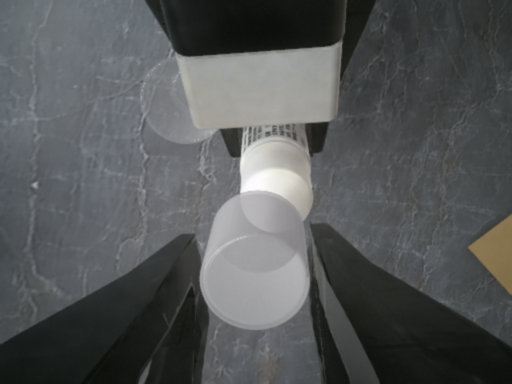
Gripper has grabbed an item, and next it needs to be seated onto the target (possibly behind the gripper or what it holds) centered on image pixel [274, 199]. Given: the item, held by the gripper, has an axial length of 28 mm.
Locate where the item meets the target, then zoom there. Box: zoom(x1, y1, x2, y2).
zoom(190, 140, 360, 310)
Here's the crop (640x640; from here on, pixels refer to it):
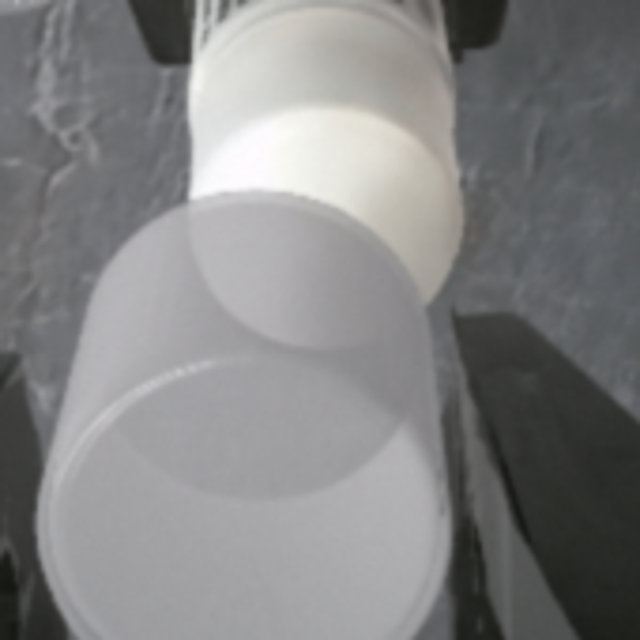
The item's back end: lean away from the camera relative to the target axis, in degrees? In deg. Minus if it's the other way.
0
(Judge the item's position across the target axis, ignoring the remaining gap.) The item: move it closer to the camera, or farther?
Closer
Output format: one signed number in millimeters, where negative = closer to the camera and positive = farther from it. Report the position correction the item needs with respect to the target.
-2
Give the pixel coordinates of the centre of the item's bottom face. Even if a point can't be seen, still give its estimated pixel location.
(256, 353)
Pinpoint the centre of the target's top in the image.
(317, 224)
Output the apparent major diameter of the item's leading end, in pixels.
349 px
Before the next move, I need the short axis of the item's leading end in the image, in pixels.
317 px
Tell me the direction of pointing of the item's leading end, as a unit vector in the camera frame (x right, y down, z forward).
[0.03, -0.34, 0.94]
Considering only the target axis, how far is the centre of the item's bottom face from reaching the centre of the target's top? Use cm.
2.1 cm
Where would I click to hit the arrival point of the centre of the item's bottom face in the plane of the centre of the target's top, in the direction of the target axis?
(265, 247)
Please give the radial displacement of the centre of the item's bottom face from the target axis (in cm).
0.5 cm
